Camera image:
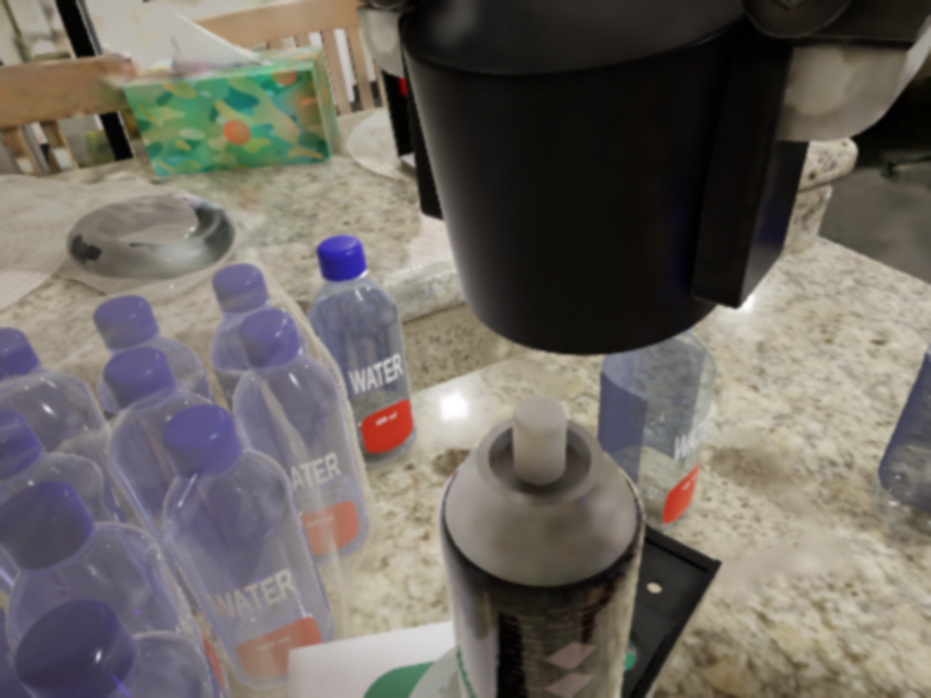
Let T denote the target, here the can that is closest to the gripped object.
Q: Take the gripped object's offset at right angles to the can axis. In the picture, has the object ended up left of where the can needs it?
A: No

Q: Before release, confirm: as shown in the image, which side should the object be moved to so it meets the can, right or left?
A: Left

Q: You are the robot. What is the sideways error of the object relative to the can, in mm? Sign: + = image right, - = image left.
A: +10 mm

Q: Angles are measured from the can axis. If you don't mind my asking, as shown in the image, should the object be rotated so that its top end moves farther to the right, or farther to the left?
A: Its top end should move 5.4° farther to the right.

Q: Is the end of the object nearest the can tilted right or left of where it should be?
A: right

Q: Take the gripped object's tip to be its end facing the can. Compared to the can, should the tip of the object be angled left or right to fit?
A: Left.

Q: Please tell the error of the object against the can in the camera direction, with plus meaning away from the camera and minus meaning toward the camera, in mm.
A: +3 mm

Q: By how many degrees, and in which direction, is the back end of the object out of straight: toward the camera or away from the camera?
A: 10.1°, toward the camera

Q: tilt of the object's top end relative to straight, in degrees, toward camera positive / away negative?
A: +10.1°
